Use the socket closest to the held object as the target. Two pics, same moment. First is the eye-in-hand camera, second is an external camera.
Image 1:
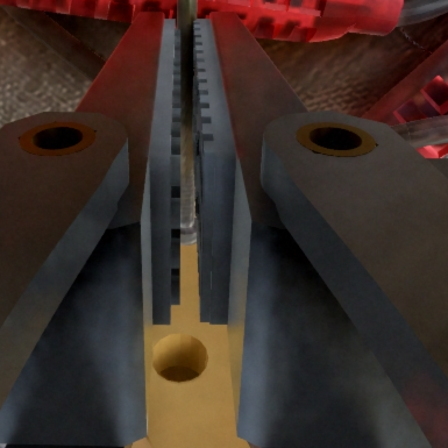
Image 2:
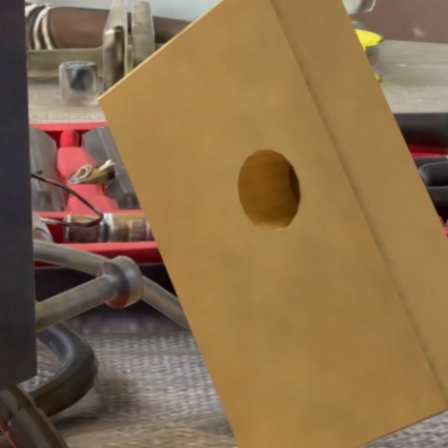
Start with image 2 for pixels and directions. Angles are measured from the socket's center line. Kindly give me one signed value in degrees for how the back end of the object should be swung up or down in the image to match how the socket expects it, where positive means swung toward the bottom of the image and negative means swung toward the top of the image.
-7°

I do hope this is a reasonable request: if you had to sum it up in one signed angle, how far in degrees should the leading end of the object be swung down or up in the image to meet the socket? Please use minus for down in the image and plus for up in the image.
-7°

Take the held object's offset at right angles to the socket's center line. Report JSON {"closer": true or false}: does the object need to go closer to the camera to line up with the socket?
{"closer": true}

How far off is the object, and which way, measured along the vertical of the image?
7.7 mm toward the bottom
